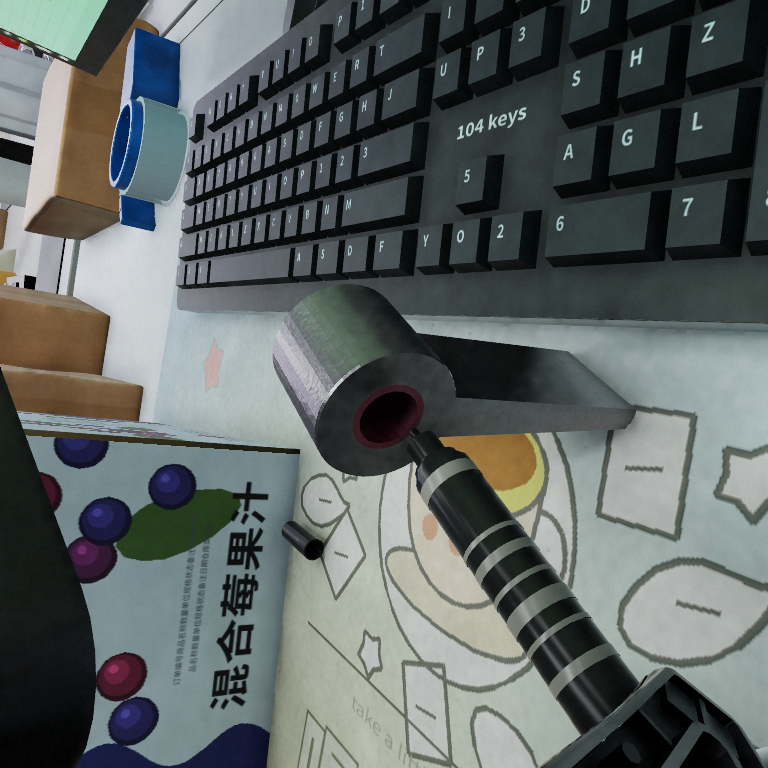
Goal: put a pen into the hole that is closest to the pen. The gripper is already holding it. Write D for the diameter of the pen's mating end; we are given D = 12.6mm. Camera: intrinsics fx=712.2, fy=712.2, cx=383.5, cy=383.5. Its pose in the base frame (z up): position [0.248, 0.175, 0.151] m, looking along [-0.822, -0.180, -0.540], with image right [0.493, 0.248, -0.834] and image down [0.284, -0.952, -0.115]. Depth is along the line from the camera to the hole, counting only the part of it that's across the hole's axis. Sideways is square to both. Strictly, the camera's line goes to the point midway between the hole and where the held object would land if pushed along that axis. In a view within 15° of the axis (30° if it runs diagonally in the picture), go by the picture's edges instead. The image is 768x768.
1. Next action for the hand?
Tilt the pen's back end 9 deg nearer to the camera, pivoting on its leading end. Shift the pen 3 mm to the left and 4 mm nearer to the camera. Then slide it straight in.
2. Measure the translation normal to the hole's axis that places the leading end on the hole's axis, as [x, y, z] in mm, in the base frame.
[0.2, 0.6, 4.8]
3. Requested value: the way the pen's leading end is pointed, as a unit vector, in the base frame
[-0.92, 0.38, 0.12]
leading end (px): (411, 429)
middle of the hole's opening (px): (388, 417)
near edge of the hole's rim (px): (375, 398)
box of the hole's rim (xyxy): [359, 391, 417, 443]
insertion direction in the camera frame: [-0.40, -0.54, 0.74]
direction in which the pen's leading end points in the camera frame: [-0.46, -0.64, 0.62]
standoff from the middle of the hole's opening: 3 mm
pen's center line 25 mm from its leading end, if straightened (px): (469, 508)
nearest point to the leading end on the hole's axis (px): (394, 425)
